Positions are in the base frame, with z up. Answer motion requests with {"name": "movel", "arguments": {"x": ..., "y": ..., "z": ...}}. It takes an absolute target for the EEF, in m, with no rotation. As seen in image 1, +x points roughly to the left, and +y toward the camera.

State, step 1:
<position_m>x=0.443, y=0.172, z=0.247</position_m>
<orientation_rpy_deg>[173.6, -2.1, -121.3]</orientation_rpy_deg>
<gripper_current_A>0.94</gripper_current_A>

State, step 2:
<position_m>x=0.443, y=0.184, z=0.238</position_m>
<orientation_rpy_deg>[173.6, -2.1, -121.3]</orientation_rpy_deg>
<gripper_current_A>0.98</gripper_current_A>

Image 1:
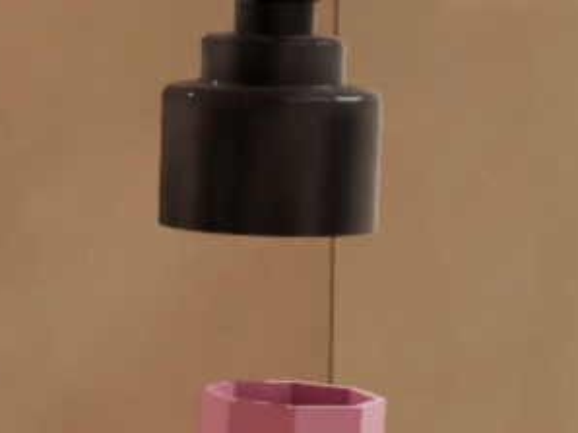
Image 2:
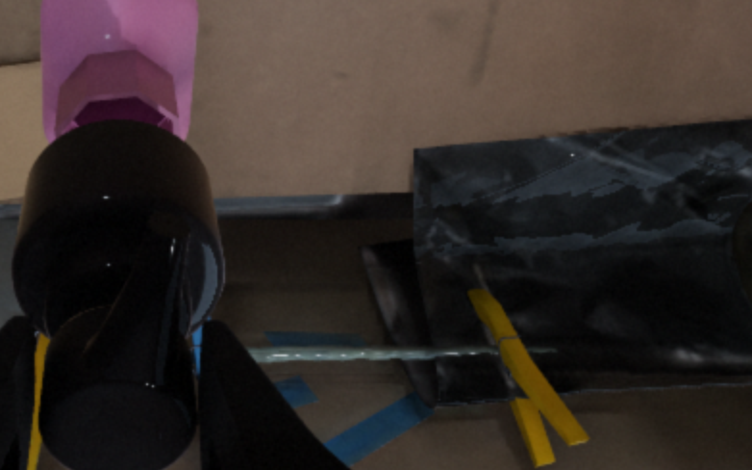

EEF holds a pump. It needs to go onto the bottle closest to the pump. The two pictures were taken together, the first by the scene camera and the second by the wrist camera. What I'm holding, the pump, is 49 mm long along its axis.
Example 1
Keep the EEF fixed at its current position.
{"name": "movel", "arguments": {"x": 0.443, "y": 0.184, "z": 0.238}}
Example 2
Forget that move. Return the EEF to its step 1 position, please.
{"name": "movel", "arguments": {"x": 0.443, "y": 0.172, "z": 0.247}}
